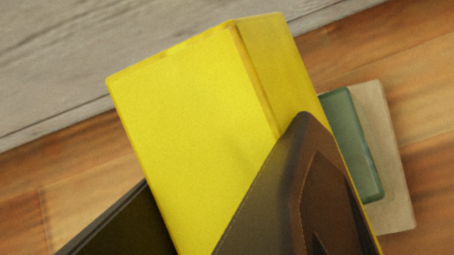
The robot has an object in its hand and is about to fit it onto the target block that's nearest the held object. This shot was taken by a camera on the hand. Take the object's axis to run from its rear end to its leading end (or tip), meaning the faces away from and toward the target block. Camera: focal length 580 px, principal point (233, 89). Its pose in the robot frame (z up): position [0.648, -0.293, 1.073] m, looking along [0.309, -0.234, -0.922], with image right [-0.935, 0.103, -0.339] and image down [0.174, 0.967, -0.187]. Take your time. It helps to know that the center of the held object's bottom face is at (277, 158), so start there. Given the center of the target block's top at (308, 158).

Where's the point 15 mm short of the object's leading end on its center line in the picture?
(254, 179)

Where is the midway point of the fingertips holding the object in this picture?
(238, 149)

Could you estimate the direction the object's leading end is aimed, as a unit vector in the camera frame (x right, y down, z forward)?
[0.37, -0.17, 0.91]

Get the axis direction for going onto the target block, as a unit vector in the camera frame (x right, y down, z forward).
[0.34, 0.19, 0.92]

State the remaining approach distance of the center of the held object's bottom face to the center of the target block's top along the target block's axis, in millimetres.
Can't tell exactly from nearly end-on: about 3 to 19 mm. A side view would settle it.

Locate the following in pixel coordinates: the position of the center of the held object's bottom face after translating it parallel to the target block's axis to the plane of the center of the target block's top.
(292, 162)

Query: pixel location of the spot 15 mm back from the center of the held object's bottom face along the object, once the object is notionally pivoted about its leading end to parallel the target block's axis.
(257, 152)

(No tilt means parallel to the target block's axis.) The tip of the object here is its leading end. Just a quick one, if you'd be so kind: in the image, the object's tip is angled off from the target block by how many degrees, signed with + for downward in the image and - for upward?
-20°

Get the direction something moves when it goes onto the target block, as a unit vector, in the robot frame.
[0.00, 0.00, -1.00]

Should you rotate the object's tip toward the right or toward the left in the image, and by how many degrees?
Toward the left, 3°

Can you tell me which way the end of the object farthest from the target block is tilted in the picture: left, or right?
Left

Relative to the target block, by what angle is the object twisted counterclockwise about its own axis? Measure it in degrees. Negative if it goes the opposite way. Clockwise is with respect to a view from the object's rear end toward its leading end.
0

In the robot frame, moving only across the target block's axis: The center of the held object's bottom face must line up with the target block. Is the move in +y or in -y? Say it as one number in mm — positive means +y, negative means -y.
-0.5

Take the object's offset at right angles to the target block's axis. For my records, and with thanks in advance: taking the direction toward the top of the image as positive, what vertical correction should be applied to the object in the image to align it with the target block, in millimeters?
+1.0 mm

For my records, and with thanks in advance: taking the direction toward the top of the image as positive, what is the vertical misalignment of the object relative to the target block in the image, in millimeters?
-1.0 mm

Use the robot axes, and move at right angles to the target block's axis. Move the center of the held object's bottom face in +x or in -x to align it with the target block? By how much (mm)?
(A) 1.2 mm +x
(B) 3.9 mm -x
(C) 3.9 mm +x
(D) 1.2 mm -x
B

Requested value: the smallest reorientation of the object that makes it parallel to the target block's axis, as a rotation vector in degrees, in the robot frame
[20, -5, 0]
